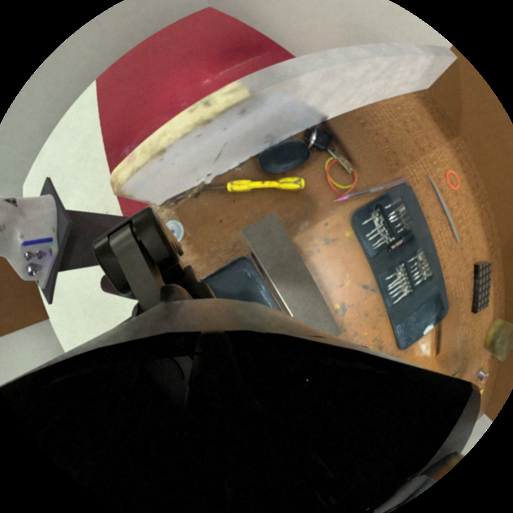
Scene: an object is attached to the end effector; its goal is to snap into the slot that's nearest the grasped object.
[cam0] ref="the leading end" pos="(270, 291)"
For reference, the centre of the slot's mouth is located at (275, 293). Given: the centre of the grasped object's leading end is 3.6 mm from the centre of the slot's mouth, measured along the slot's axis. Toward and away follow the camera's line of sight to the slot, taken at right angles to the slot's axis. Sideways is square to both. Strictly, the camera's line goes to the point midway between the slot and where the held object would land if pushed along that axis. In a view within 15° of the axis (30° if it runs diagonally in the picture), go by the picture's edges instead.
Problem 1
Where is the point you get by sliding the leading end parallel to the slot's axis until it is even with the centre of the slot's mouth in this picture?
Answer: (273, 289)
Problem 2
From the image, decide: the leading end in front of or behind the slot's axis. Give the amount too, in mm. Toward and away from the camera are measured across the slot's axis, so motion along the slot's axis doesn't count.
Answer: Unclear from this view: probably between 11 mm in front and 5 mm behind. A closer look or another angle would help.
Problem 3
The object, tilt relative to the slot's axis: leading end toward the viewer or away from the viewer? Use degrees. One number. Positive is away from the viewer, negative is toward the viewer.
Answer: 0
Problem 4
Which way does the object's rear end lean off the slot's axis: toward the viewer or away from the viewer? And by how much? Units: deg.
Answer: 0°
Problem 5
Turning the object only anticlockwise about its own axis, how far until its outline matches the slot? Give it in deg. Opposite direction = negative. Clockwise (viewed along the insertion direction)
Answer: 0
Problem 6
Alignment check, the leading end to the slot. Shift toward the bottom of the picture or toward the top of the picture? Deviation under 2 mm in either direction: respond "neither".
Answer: Down
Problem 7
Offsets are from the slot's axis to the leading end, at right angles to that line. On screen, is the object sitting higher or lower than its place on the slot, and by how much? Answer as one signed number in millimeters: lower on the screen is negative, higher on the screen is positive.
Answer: +4 mm
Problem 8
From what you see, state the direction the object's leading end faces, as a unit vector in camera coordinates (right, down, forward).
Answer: [0.83, -0.51, 0.25]
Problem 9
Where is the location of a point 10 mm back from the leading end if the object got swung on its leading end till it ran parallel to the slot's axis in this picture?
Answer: (260, 298)
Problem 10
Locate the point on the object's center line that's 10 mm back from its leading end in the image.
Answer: (260, 298)
